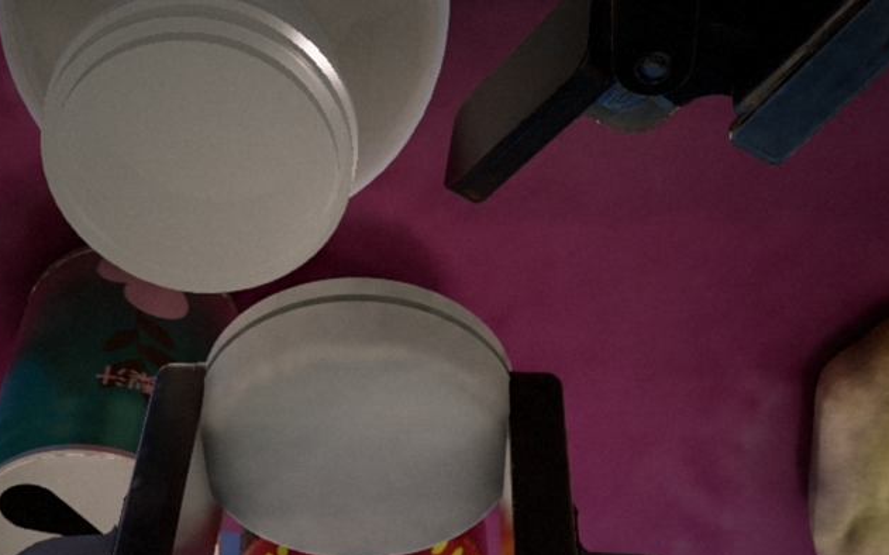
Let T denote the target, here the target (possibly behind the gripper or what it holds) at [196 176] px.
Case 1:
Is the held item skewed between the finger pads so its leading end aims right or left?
Left
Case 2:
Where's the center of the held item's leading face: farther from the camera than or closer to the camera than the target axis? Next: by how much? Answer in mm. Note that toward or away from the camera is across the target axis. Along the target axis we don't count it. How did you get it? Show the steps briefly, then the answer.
Leading end at [359, 396], target at [196, 176]
Gap along the axis ≈ 16.2 mm
Pushed straight on, it lands at [358, 320]
Its miss has a component of 129.2 px farther from the camera
Scale that way ≈ 6.51 px/mm
Offset = 129.2 / 6.51 = 19.8 mm
So: Farther, 19.8 mm
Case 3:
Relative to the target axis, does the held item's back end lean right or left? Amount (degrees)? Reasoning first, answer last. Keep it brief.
Leading end at [359, 396]
10 mm back along its center line: [358, 455]
If it were straight, that would be at [359, 450]
The difference has a component of 0.3 px left
At about 8.28 px/mm, that's 0.3 / 8.28 = 0.0 mm
Its back end leans asin(0.0 / 10) = 0° that way
So: 0°
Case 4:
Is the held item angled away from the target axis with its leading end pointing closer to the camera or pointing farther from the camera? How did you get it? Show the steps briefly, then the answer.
Leading end at [359, 396]
10 mm back along its center line: [358, 455]
If it were straight, that would be at [359, 450]
The difference has a component of 6.3 px farther from the camera
At about 6.15 px/mm, that's 6.3 / 6.15 = 1.0 mm
Its back end leans asin(1.0 / 10) = 6° that way, so its leading end points closer to the camera
So: Closer
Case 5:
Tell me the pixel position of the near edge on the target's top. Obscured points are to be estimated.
[199, 39]
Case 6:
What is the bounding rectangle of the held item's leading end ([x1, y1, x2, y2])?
[202, 277, 514, 496]
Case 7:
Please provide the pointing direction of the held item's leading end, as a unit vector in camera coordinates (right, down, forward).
[-0.02, -0.74, 0.67]
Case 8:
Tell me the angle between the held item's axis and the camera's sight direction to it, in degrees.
46°
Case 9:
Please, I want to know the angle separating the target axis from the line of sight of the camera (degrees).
31°
